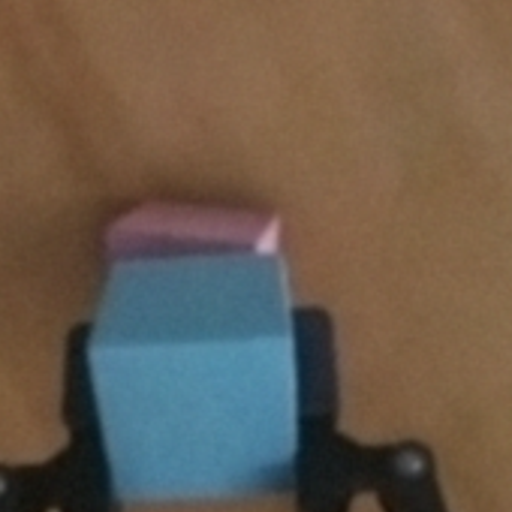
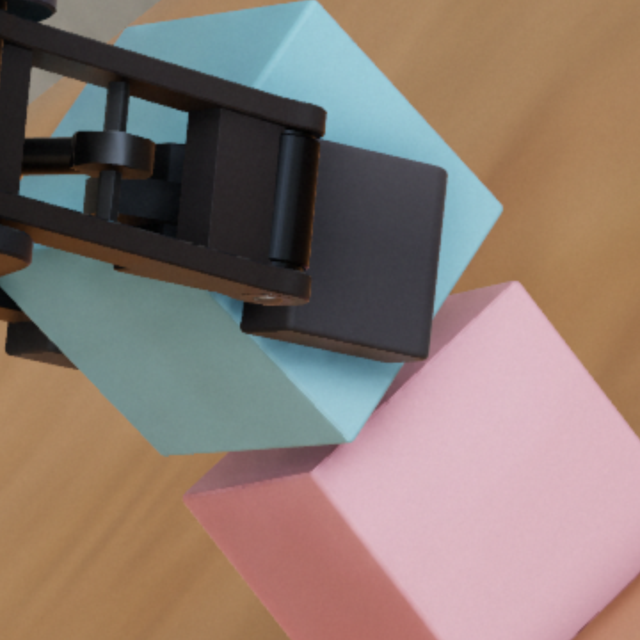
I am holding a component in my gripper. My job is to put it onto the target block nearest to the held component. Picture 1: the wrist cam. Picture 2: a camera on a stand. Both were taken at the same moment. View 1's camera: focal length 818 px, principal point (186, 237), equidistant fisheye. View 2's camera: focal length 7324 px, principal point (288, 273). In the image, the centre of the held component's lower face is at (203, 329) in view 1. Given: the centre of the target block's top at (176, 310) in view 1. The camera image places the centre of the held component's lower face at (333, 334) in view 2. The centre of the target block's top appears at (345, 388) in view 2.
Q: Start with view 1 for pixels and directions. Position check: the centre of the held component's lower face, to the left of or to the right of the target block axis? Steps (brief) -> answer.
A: Leading end at (203, 329), target block at (176, 310)
Gap along the axis ≈ 6.4 mm
Pushed straight on, it lands at (211, 318)
Its miss has a component of 35.1 px to the right
Scale that way ≈ 5.08 px/mm
Offset = 35.1 / 5.08 = 6.9 mm
Answer: Right
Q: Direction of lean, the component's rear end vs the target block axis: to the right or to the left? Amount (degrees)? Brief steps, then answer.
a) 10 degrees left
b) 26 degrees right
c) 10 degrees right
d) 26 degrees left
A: Leading end at (203, 329)
20 mm back along its center line: (199, 390)
If it were straight, that would be at (177, 368)
The difference has a component of 21.3 px to the right
At about 6.01 px/mm, that's 21.3 / 6.01 = 3.5 mm
Its rear end leans asin(3.5 / 20) = 10° that way, so its leading end points to the left
Answer: c
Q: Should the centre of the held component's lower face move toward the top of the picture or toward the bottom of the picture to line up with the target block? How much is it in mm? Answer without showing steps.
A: 1.0 mm up
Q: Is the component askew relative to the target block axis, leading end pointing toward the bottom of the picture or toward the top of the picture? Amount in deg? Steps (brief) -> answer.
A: Leading end at (203, 329)
20 mm back along its center line: (199, 390)
If it were straight, that would be at (177, 368)
The difference has a component of 21.1 px toward the bottom of the picture
At about 5.64 px/mm, that's 21.1 / 5.64 = 3.7 mm
Its rear end leans asin(3.7 / 20) = 11° that way, so its leading end points toward the top of the picture
Answer: 11 degrees up
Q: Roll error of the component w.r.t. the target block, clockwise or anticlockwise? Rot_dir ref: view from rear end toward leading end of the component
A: Anticlockwise
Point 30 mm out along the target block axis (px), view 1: (129, 367)
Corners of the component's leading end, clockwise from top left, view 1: (112, 260), (281, 249), (288, 391), (133, 399)
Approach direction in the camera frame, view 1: [0.23, -0.22, 0.95]
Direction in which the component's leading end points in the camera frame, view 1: [0.05, -0.40, 0.91]
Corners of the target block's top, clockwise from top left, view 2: (175, 498), (380, 307), (520, 275), (309, 473)
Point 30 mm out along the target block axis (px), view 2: (160, 148)
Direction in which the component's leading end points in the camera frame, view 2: [0.62, 0.66, 0.43]
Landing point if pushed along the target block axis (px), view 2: (373, 385)
